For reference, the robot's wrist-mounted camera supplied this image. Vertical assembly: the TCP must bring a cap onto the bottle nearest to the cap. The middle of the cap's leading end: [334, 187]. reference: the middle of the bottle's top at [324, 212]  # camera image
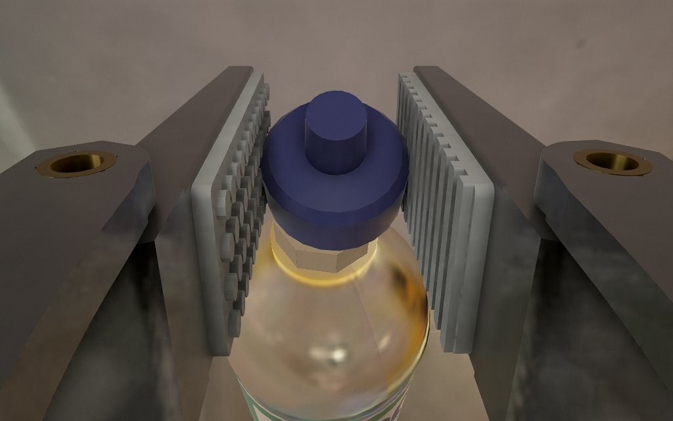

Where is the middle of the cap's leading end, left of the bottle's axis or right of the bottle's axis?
Right

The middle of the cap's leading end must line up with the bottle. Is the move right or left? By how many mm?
1.9 mm left

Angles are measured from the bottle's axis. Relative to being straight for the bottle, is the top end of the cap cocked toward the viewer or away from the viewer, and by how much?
Toward the viewer, 10°

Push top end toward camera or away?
away

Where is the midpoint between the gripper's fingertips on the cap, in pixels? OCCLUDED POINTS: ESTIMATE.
[334, 131]

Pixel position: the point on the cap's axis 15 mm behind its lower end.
[335, 141]

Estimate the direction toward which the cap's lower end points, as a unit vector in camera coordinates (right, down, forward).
[-0.01, 0.45, 0.90]

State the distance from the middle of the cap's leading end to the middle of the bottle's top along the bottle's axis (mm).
7.3

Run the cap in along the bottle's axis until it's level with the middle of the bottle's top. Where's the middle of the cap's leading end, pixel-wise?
[334, 211]
